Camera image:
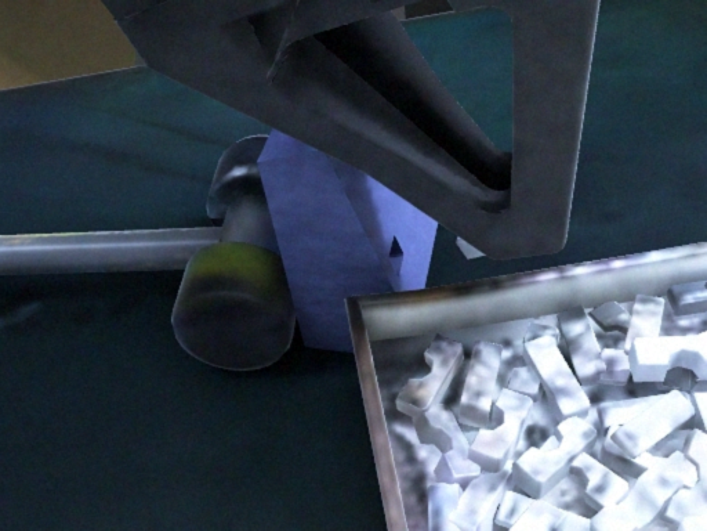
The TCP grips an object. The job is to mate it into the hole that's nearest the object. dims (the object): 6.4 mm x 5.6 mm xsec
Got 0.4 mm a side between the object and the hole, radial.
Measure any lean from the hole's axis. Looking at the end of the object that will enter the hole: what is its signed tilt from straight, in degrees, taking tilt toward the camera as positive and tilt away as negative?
-11°

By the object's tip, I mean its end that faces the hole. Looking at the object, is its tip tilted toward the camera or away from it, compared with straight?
away

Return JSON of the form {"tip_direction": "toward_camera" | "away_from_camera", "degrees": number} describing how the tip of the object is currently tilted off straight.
{"tip_direction": "away_from_camera", "degrees": 11}

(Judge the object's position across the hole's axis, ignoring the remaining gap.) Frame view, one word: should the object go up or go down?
down

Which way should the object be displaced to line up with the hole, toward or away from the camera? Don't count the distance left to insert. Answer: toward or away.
away

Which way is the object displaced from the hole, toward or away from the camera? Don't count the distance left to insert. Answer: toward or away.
toward

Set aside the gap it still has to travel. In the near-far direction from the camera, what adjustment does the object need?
Move it farther from the camera.

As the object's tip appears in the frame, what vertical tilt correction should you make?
Tip tilted up

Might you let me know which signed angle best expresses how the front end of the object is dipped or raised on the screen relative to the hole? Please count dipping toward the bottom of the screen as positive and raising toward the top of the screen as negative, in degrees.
+6°

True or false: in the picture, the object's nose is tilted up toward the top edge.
False
